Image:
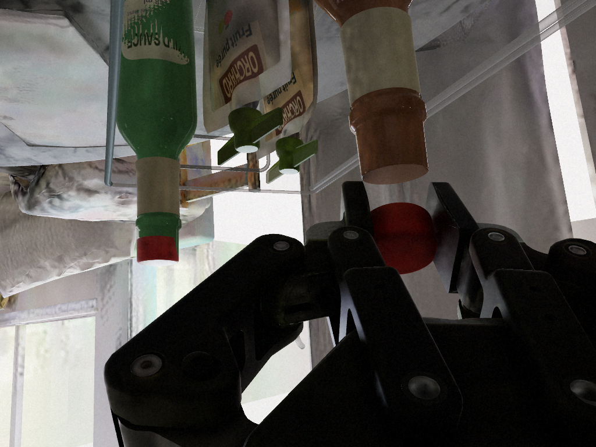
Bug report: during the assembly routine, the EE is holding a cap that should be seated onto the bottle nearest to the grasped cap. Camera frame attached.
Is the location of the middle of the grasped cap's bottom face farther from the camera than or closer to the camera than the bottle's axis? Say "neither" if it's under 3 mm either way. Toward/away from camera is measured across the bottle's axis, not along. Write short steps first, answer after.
Leading end at [395, 225], bottle at [394, 174]
Gap along the axis ≈ 16.1 mm
Pushed straight on, it lands at [390, 180]
Its miss has a component of 5.4 px farther from the camera
Scale that way ≈ 0.81 px/mm
Offset = 5.4 / 0.81 = 6.7 mm
So: farther
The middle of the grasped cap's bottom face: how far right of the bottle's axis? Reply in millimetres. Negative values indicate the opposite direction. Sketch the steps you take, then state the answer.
Leading end at [395, 225], bottle at [394, 174]
Gap along the axis ≈ 16.1 mm
Pushed straight on, it lands at [390, 180]
Its miss has a component of 4.9 px left
Scale that way ≈ 2.97 px/mm
Offset = 4.9 / 2.97 = 1.6 mm
So: -1.6
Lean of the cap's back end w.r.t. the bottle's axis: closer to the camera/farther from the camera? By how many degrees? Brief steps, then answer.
If it were straight, the cap would be seen about 79° from end-on
It's seen about 53° from end-on
Its back end leans 79 - 53 = 26° closer to the camera, so its leading end points farther from the camera
So: closer, 26°
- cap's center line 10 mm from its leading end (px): [398, 249]
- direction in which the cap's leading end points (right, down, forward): [0.03, -0.79, 0.62]
